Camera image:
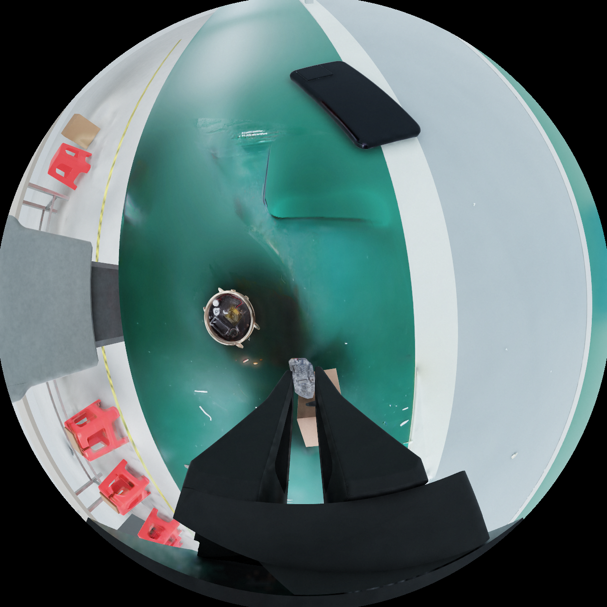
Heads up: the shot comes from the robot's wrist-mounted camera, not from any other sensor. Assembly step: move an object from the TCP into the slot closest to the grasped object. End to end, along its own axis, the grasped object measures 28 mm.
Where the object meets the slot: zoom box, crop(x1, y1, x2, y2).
crop(270, 330, 370, 430)
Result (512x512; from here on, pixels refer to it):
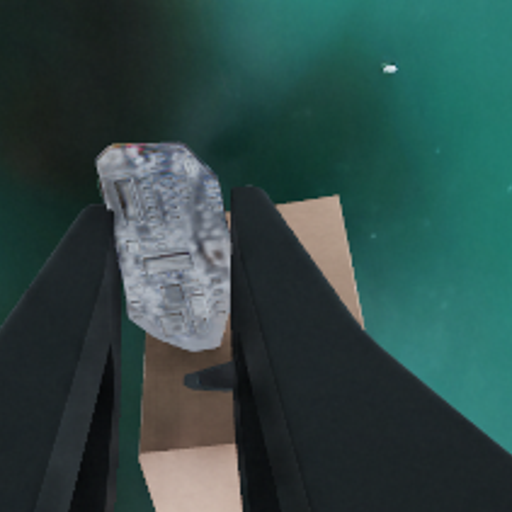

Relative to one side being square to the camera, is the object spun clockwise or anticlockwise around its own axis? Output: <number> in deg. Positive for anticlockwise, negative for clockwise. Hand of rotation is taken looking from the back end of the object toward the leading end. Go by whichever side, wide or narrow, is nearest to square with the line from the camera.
-10

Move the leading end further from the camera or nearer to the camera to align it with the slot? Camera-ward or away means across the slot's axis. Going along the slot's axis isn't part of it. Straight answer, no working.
Nearer

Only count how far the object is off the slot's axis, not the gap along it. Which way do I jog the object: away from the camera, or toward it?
toward

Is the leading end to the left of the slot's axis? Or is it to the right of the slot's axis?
Left

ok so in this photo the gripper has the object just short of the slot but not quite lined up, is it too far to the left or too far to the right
too far to the left
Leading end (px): (200, 348)
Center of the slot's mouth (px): (261, 372)
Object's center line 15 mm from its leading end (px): (172, 246)
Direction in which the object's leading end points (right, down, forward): [0.20, 0.93, 0.30]
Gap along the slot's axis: 4.5 mm
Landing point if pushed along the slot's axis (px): (206, 376)
